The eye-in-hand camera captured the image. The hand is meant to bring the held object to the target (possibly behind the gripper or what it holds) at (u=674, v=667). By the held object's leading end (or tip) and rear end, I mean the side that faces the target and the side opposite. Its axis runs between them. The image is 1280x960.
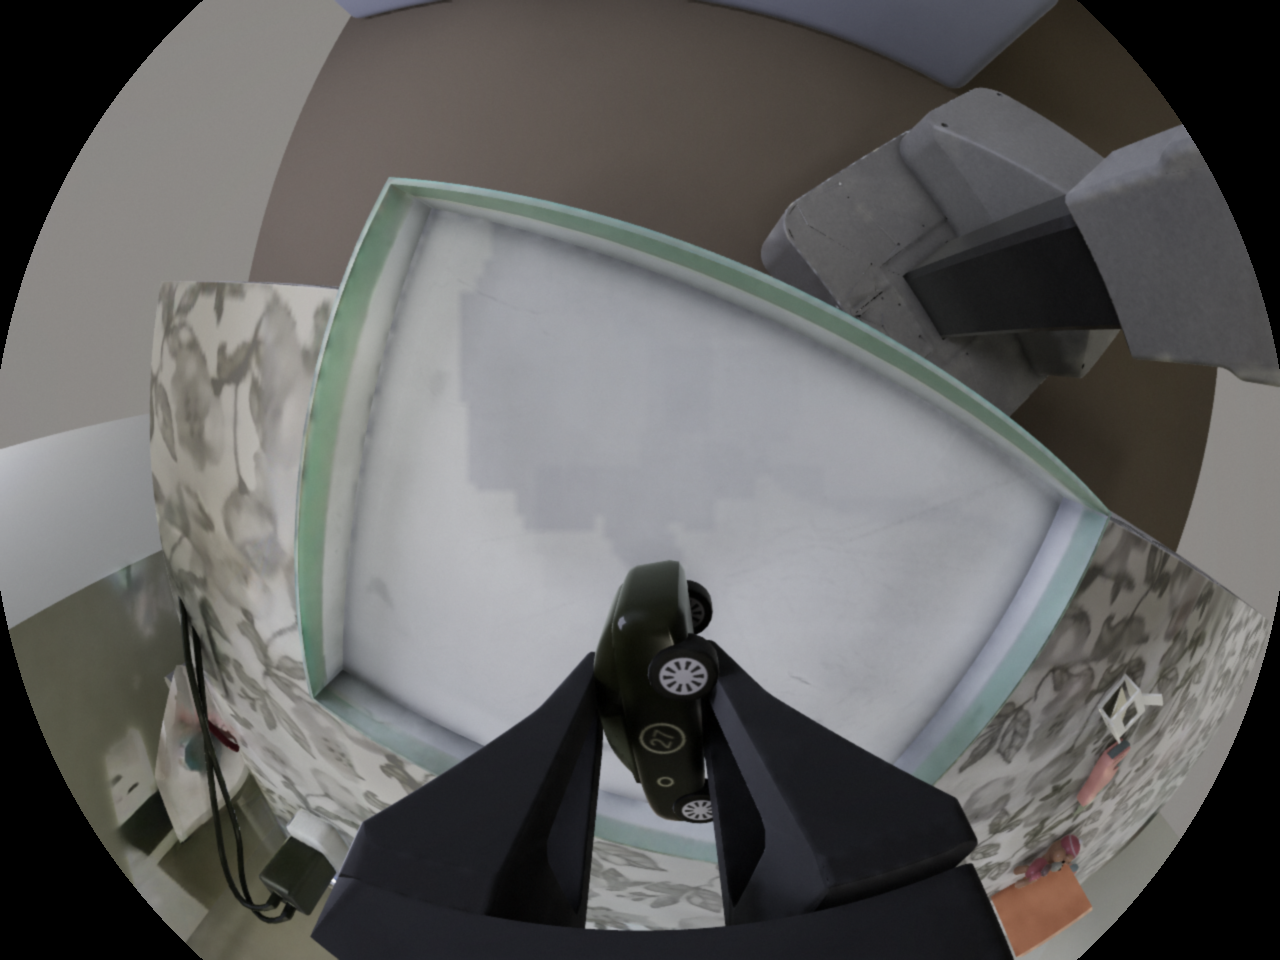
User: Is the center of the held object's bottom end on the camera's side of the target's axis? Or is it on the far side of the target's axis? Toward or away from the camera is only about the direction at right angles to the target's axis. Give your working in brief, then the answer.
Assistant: Leading end at x=682, y=672, target at x=674, y=667
Gap along the axis ≈ 20.0 mm
Pushed straight in, it lands at x=682, y=633
Its miss has a component of 34.0 px towards the camera
Scale that way ≈ 2.51 px/mm
Offset = 34.0 / 2.51 = 13.5 mm
So: Camera's side

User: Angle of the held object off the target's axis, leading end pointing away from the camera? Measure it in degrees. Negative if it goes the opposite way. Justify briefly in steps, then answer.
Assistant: If it were straight, the held object would be seen about 38° from end-on
It's seen about 37° from end-on
Its rear end leans 38 - 37 = 1° towards the camera, so its leading end points away from the camera
So: 1

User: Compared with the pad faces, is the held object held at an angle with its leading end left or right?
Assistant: Right

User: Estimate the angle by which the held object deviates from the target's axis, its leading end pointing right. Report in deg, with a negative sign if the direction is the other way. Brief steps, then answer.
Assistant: Leading end at x=682, y=672
30 mm back along its center line: x=680, y=750
If it were straight, that would be at x=681, y=752
The difference has a component of 1.9 px left
At about 4.6 px/mm, that's 1.9 / 4.6 = 0.4 mm
Its rear end leans asin(0.4 / 30) = 1° that way, so its leading end points right
So: 1

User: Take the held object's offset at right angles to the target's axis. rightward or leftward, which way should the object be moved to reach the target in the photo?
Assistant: leftward

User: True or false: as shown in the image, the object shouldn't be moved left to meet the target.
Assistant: False
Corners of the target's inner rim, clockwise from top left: x=380, y=178, x=1109, y=507, x=831, y=871, x=305, y=697
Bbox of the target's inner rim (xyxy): [305, 178, 1109, 871]
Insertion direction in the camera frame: [0.08, -0.23, 0.97]
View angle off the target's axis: 37°
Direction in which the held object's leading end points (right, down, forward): [0.09, -0.21, 0.97]
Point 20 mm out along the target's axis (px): x=673, y=707
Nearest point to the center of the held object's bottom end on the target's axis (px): x=673, y=707
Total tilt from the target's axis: 1°
